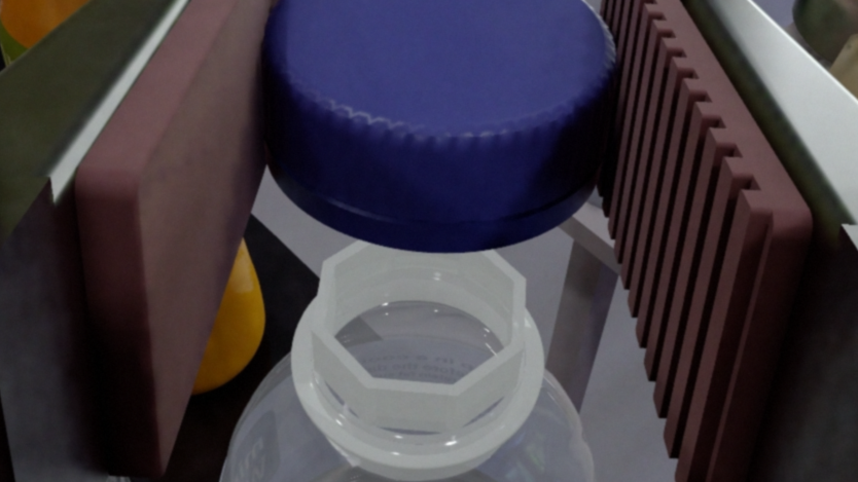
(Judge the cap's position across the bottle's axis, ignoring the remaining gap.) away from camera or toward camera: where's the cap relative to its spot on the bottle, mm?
toward camera, 3.3 mm
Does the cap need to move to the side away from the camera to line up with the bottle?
Yes
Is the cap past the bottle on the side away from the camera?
No
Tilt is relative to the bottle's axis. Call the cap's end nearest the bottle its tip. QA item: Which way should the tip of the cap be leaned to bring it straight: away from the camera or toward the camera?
The tip should be leaned 9° away from the camera.
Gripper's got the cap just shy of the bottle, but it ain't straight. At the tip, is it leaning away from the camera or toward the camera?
Toward
